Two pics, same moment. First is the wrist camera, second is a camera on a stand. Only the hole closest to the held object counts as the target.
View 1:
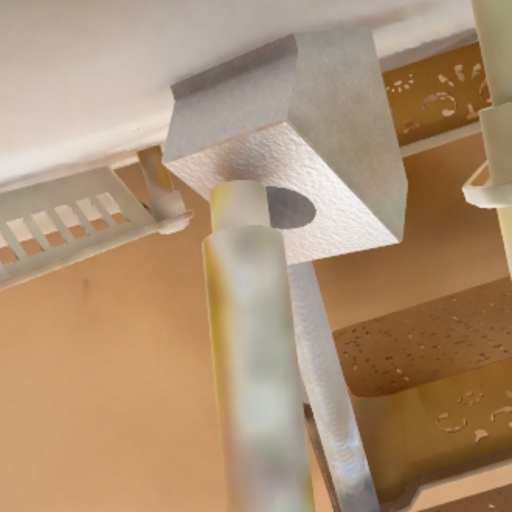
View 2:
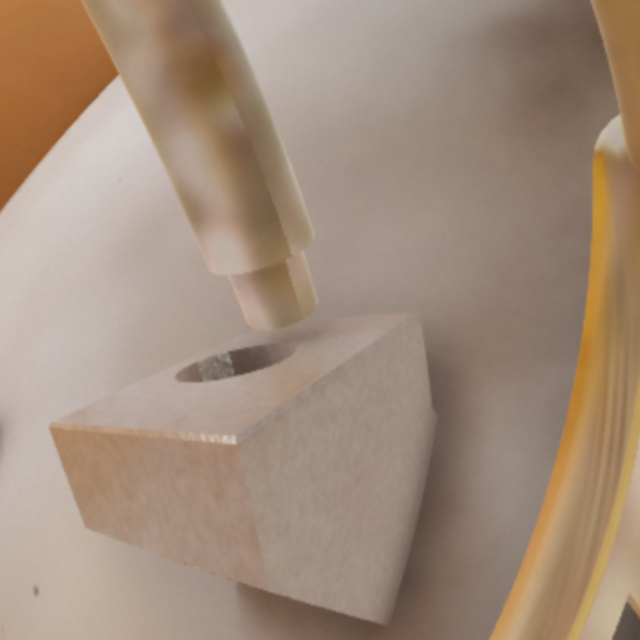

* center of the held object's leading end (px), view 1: [237, 191]
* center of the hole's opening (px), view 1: [277, 208]
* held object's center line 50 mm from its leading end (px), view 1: [259, 402]
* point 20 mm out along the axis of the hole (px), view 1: [265, 279]
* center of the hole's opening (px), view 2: [234, 361]
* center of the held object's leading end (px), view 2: [282, 310]
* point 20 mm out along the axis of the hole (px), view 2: [201, 238]
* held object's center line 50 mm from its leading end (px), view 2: [171, 39]
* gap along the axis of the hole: 4.6 mm
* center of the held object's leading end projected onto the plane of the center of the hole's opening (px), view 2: [288, 335]
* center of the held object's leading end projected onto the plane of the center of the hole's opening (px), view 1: [240, 175]

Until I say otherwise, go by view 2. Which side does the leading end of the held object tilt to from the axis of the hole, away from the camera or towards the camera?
away

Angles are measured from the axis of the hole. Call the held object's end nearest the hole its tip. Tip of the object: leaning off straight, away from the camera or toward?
Away

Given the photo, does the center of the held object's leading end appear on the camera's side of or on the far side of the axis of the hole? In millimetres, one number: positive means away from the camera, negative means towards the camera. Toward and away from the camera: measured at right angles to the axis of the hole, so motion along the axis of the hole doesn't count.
12.2

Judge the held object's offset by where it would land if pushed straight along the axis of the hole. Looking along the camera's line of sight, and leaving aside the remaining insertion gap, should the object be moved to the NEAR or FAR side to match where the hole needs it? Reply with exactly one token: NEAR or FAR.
NEAR

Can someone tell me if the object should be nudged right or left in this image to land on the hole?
It should be nudged left.

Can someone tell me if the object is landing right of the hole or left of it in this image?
It's landing right of it.

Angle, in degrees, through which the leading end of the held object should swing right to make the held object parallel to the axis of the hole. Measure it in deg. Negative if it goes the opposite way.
-6

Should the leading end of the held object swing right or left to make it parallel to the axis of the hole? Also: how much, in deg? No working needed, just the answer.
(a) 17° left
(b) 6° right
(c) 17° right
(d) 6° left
d

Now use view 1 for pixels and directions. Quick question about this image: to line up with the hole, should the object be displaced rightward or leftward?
It should be displaced rightward.

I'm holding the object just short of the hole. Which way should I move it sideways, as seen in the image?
Right.

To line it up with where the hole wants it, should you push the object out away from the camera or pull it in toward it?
Push out
